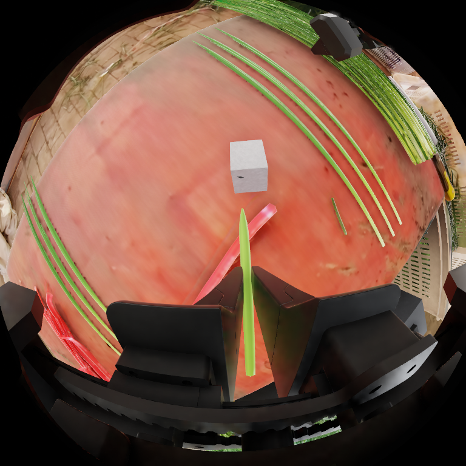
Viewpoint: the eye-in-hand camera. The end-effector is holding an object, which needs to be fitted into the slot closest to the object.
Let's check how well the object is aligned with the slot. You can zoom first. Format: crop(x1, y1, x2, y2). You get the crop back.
crop(190, 140, 290, 240)
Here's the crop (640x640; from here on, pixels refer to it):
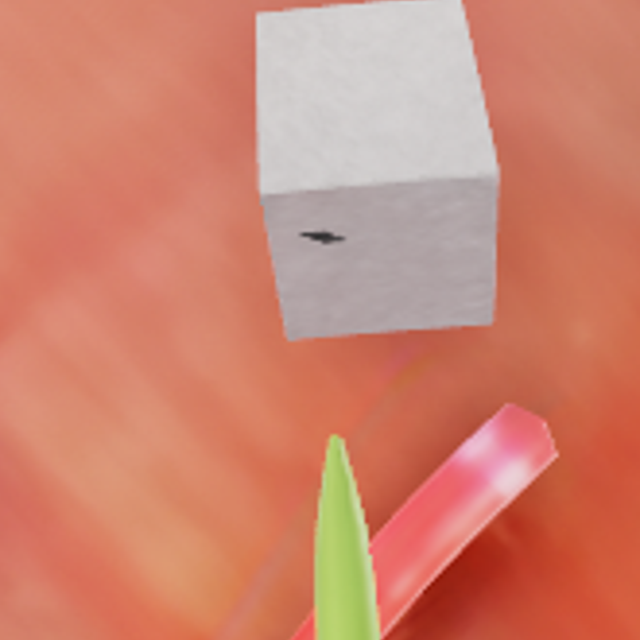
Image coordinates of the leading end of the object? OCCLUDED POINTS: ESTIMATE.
(335, 435)
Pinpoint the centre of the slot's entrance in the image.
(324, 237)
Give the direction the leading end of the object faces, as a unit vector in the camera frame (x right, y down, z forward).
[-0.03, -0.89, 0.46]
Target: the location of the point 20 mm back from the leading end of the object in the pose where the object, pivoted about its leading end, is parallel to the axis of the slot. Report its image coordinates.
(343, 592)
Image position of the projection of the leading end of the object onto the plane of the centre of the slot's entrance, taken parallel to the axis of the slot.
(324, 248)
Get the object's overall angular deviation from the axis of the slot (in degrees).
1 degree
